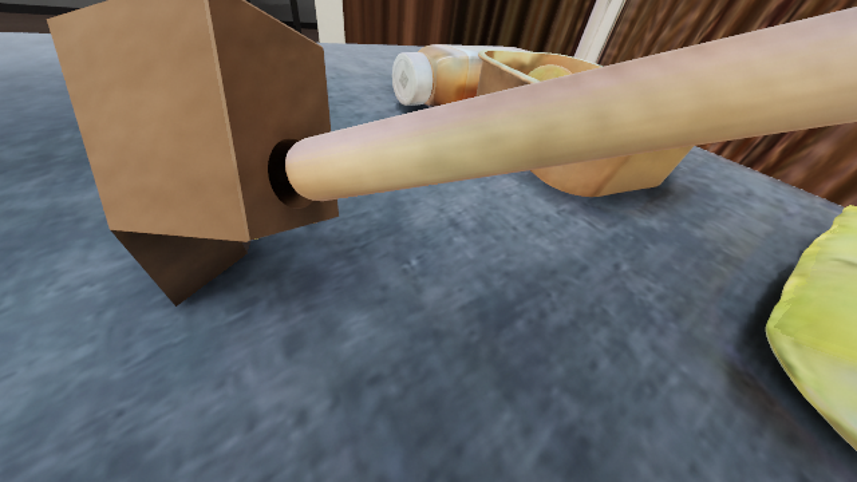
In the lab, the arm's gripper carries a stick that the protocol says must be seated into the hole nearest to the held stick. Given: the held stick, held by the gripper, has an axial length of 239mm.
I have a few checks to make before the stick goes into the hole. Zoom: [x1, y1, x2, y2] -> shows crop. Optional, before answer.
[260, 60, 530, 330]
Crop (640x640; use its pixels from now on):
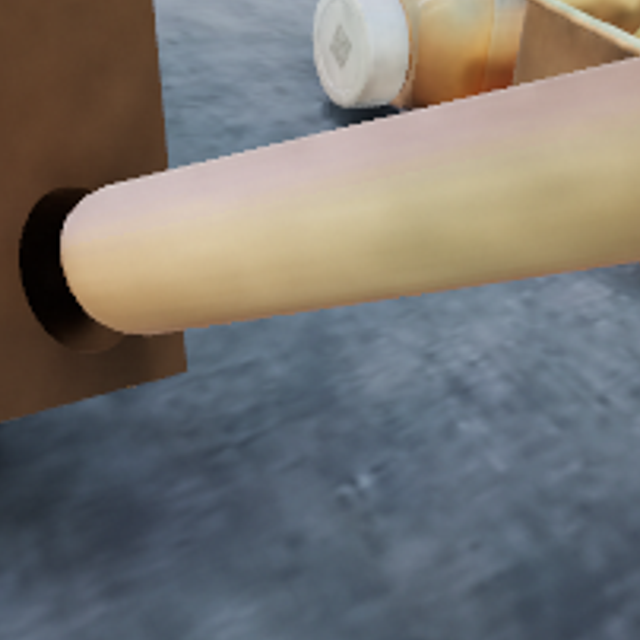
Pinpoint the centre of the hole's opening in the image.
x=88, y=271
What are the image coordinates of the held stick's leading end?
x=98, y=269
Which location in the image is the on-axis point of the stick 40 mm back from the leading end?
x=464, y=199
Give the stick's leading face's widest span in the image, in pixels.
130 px
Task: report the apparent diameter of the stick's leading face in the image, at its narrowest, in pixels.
84 px
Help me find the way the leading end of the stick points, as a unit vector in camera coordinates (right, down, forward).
[-0.94, 0.07, 0.32]
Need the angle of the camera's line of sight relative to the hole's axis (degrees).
48°
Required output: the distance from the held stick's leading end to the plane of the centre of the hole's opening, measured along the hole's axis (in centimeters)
0.13 cm
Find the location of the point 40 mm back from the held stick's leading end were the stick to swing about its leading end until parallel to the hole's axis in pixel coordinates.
x=467, y=266
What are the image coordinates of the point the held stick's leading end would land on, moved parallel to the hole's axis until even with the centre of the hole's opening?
x=88, y=269
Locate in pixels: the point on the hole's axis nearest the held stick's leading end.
x=98, y=271
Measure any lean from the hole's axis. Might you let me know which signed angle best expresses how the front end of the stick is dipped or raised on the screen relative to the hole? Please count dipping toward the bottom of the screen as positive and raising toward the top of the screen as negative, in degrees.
+8°
